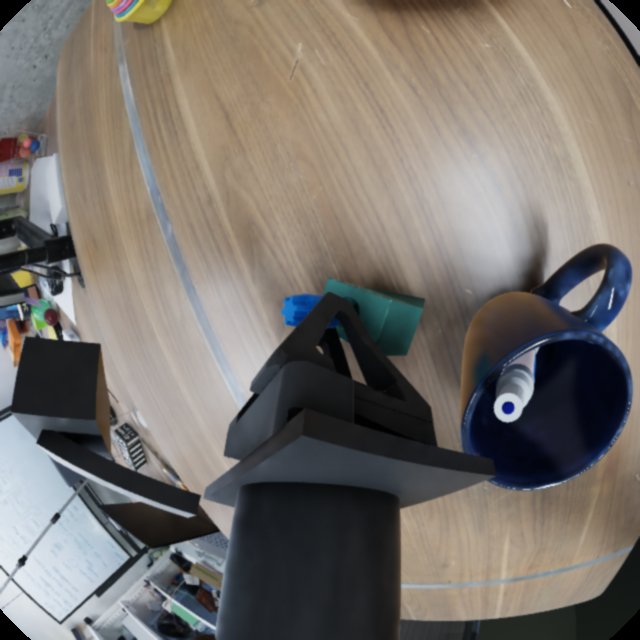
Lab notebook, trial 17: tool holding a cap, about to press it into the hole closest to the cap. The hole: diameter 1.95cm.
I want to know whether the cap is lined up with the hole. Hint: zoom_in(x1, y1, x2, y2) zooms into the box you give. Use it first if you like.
zoom_in(250, 250, 380, 380)
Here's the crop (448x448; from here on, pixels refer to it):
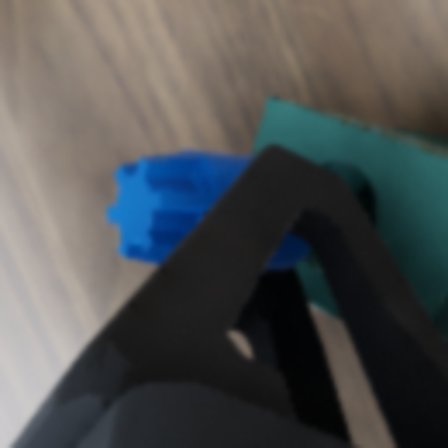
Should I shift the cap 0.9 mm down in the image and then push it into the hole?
No. That move goes the wrong way. Tilt the cap's tail end 5° up in the image and 5° towards the camera, pivoting on its leading end. Move the cap 0.9 mm up in the image. Then guide it straight in.
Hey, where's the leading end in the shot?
x=283, y=214
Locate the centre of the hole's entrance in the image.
x=332, y=216
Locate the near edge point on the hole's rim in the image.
x=376, y=223
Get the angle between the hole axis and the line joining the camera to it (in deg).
42
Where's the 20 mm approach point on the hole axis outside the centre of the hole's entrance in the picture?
x=248, y=203
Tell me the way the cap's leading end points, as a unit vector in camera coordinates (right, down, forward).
[0.79, 0.02, 0.61]
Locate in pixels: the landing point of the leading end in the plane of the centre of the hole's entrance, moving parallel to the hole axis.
x=333, y=222
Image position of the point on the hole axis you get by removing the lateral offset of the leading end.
x=282, y=208
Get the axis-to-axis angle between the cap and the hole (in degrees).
7
